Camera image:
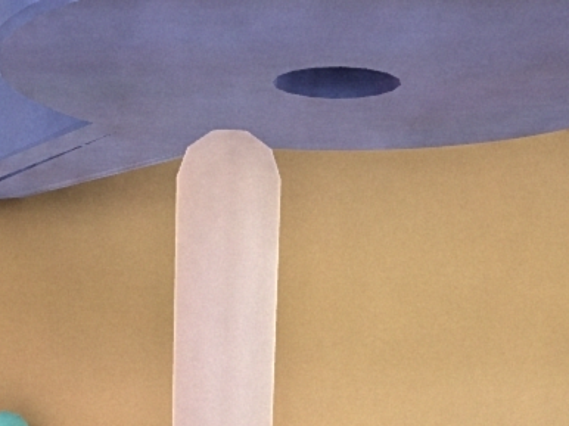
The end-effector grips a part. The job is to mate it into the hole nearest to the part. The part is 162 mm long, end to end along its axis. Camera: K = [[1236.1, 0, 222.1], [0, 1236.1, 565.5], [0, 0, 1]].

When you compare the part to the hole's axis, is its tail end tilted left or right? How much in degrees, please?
0°
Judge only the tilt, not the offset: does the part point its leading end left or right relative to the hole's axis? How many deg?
0°
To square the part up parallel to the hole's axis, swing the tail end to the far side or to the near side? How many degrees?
near side, 6°
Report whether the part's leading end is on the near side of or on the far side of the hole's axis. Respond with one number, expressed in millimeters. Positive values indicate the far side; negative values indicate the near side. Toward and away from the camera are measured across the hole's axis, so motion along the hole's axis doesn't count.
-5.1
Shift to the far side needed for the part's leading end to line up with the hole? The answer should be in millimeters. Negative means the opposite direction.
5.1
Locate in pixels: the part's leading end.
(229, 131)
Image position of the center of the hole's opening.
(336, 83)
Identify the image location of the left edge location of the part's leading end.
(186, 130)
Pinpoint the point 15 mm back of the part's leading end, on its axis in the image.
(225, 338)
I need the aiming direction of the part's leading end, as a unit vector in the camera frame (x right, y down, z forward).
[0.02, -0.97, -0.23]
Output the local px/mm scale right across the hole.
13.1
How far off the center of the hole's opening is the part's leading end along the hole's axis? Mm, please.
4.7 mm
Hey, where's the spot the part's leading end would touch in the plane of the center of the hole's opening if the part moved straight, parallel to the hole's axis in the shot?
(231, 64)
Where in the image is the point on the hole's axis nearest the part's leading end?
(334, 146)
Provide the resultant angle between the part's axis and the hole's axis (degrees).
6°
